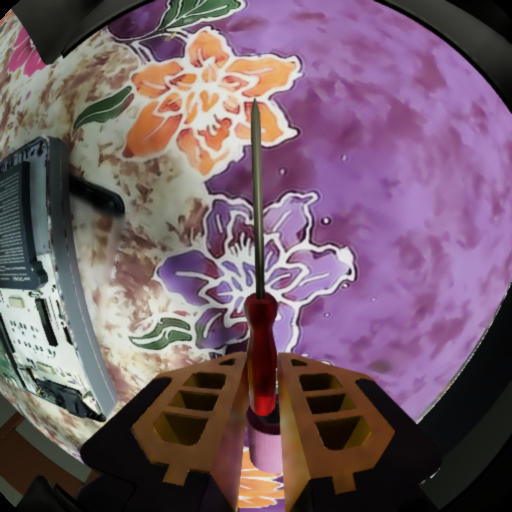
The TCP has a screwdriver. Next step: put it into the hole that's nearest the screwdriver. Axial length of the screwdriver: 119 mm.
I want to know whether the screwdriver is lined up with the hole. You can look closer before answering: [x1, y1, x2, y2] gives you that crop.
[210, 360, 320, 470]
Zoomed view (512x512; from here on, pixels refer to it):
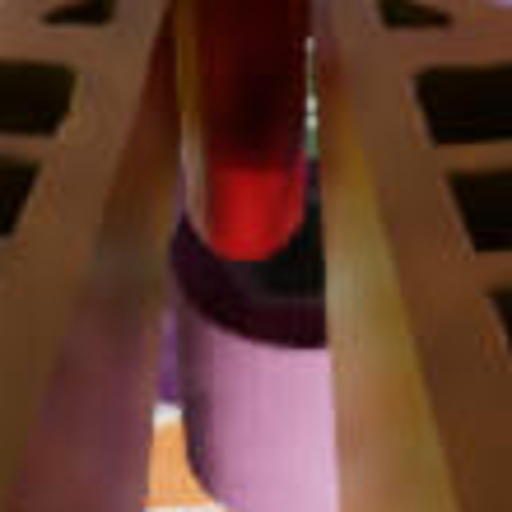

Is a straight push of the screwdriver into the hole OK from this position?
No. Tilt the screwdriver's back end 5° away from the camera, pivoting on its leading end. Move the screwdriver 6.0 mm right and 3.5 mm away from the camera. Then guide it straight in.

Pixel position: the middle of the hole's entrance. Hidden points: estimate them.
(307, 246)

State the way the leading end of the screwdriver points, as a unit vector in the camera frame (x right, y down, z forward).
[0.03, 0.96, 0.28]

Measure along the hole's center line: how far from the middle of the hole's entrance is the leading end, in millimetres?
6.1 mm

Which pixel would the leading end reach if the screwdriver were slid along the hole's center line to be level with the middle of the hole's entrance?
(246, 271)

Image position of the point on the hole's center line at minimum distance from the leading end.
(308, 208)
